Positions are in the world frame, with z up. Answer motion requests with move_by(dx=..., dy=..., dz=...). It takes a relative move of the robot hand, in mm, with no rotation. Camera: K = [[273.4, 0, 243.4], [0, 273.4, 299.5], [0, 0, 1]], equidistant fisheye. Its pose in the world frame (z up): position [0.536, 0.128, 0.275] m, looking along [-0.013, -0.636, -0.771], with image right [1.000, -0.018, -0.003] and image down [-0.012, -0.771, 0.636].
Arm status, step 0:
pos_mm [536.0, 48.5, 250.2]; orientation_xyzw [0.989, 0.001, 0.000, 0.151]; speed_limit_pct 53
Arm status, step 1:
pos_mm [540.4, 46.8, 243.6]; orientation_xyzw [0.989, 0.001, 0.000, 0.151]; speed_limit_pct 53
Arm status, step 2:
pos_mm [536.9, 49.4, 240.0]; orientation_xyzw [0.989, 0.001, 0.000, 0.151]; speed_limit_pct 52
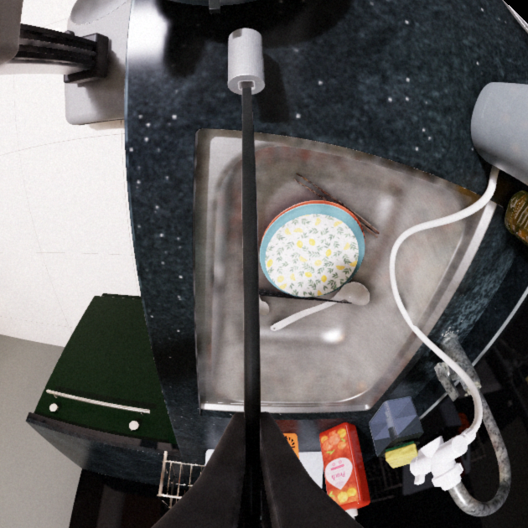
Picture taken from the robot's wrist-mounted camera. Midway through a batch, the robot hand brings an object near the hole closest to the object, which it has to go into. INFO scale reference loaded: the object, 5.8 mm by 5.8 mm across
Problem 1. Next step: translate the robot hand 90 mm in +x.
move_by(dx=90.0, dy=0.0, dz=0.0)

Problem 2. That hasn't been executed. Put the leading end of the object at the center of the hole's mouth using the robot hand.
move_by(dx=-0.1, dy=5.4, dz=-14.6)

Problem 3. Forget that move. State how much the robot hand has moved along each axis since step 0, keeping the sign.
[0.9, 0.9, -10.2]
